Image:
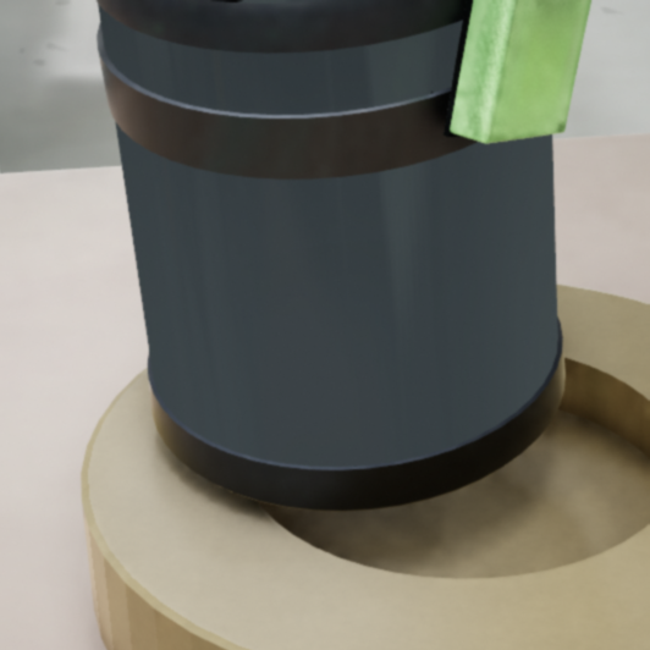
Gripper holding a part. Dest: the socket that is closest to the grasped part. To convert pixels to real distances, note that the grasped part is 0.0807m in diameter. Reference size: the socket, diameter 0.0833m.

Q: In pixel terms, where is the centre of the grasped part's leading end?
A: (356, 385)
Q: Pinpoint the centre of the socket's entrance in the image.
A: (459, 449)
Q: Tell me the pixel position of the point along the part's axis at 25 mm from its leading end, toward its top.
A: (347, 277)
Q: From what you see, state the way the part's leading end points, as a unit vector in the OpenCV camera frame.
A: [0.10, 0.81, 0.57]
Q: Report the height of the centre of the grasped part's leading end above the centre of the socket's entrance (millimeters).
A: 8 mm
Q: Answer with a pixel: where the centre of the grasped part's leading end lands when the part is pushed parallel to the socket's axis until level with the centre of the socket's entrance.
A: (357, 418)
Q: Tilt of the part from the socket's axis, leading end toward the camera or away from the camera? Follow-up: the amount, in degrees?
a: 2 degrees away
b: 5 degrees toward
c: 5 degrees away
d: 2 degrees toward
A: c
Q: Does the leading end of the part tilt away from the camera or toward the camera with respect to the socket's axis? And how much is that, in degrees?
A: Away, 5 degrees
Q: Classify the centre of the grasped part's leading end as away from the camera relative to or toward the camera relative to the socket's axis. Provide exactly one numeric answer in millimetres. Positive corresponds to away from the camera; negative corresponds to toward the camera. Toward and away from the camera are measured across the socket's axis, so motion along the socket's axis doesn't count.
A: +12
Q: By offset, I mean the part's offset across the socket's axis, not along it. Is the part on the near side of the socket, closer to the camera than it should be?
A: No
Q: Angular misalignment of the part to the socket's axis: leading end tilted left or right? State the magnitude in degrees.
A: Right, 3 degrees
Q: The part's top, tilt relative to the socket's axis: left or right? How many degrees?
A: Left, 3 degrees
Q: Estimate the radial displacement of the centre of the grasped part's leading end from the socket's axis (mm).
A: 23 mm
